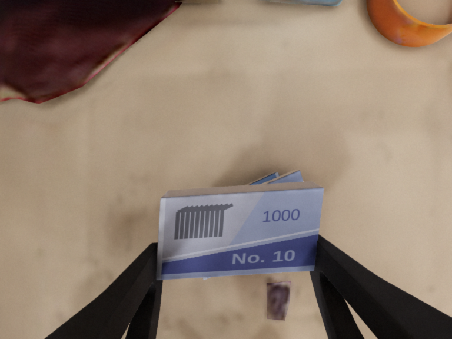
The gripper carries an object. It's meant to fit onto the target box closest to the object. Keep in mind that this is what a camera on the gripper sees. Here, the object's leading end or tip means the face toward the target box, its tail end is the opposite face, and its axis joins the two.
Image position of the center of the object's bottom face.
(236, 223)

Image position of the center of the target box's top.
(251, 225)

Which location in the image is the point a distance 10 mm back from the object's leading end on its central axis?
(237, 232)

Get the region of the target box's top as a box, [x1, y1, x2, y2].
[187, 170, 316, 278]

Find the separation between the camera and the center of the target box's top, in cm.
13.1 cm

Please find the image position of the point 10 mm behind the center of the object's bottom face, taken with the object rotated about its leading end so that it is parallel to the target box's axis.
(236, 228)

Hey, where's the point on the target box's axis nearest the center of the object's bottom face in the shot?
(255, 234)

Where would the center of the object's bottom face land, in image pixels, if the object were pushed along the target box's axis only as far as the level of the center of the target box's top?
(235, 215)

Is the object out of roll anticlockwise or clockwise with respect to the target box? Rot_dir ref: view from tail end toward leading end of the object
Clockwise

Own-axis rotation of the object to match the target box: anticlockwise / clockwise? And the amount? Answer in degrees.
Anticlockwise, 19°

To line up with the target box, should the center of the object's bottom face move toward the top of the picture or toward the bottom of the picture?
Down

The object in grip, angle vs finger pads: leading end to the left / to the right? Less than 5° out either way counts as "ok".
ok

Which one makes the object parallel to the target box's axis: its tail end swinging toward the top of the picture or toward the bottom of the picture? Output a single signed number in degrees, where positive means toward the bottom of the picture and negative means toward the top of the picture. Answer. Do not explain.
-9

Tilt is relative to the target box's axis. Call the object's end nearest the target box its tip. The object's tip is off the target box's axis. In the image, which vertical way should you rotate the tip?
Down
